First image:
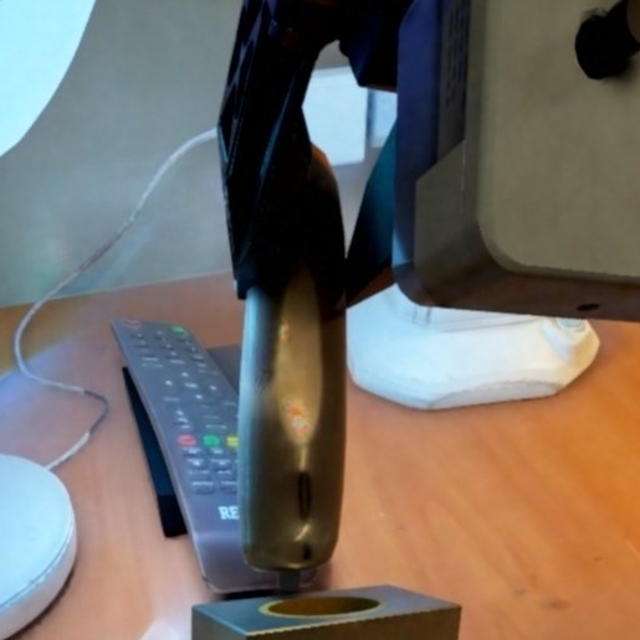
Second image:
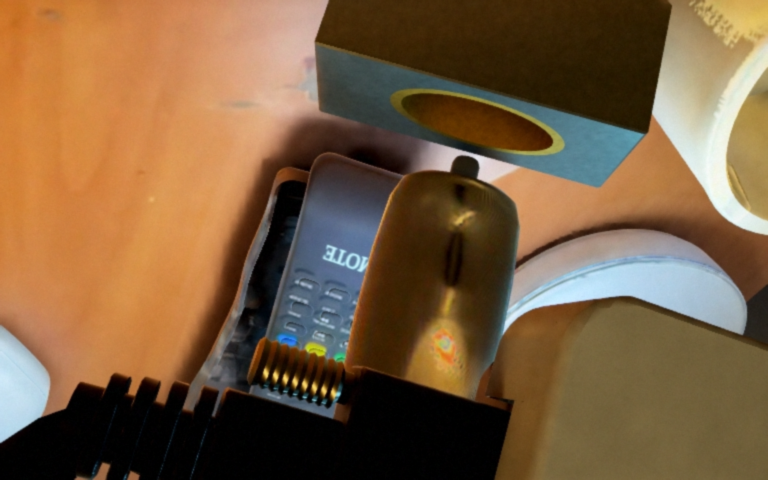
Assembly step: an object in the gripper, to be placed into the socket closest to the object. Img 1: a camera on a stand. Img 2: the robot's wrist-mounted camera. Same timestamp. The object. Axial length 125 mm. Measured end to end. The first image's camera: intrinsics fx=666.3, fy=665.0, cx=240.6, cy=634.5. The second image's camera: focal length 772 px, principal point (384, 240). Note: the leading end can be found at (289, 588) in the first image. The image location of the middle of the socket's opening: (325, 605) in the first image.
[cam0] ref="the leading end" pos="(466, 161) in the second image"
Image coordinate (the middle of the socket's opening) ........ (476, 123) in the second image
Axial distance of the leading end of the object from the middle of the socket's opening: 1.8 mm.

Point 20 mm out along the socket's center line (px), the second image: (457, 196)
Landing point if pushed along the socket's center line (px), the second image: (468, 155)
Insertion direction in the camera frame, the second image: [0.27, -0.92, 0.30]
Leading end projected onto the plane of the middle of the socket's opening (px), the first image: (288, 593)
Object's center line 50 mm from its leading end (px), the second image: (425, 339)
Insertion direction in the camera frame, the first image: [-0.02, 0.96, 0.28]
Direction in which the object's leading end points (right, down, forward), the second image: [0.24, -0.92, 0.31]
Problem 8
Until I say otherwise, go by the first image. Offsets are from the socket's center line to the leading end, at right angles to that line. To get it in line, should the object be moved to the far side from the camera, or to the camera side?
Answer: To the camera side, 14.9 mm.
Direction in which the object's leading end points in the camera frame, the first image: [-0.01, 0.95, 0.31]
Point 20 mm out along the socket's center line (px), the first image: (329, 540)
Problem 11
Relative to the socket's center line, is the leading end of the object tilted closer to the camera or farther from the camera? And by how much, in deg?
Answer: Farther, 2°
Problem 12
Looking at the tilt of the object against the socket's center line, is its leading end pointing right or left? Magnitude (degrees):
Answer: Right, 1°
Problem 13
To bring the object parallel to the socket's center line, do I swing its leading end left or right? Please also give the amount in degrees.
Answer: Left, 1°
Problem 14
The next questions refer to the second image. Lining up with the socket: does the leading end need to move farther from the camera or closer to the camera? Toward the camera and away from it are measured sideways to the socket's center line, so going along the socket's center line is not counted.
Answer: Closer
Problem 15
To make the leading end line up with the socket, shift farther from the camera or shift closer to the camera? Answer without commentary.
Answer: Closer
